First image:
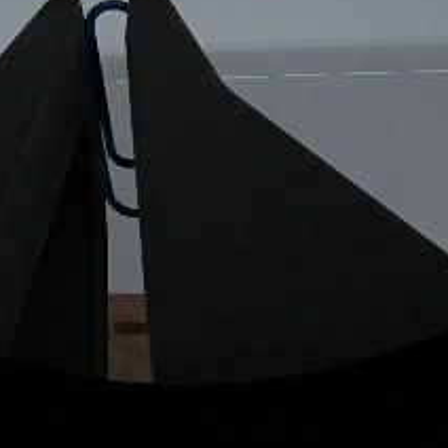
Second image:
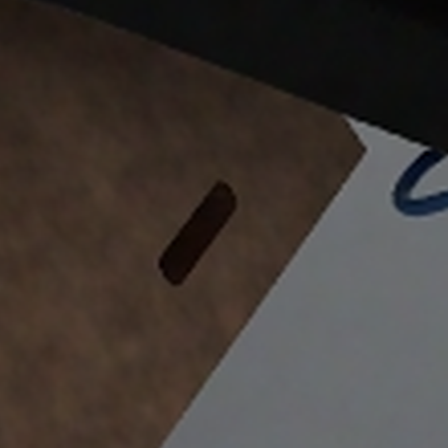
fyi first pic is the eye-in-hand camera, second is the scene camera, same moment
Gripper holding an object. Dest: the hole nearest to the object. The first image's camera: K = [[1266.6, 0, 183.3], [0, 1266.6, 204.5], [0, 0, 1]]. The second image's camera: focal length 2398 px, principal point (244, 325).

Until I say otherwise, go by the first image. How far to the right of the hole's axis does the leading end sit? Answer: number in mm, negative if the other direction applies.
-0.5
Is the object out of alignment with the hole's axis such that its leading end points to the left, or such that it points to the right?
Right
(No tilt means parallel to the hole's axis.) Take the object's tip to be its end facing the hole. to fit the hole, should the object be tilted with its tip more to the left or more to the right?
left
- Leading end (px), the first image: (140, 217)
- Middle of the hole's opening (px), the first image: (150, 328)
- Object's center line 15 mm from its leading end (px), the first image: (122, 107)
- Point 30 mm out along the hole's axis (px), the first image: (140, 119)
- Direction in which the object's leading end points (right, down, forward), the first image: [0.11, 0.81, 0.58]
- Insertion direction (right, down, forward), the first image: [0.02, 0.82, 0.57]
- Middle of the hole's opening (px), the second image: (198, 232)
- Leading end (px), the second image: (398, 187)
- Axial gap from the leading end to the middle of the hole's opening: 16.6 mm
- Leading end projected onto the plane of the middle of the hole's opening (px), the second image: (205, 231)
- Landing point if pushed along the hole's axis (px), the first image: (146, 326)
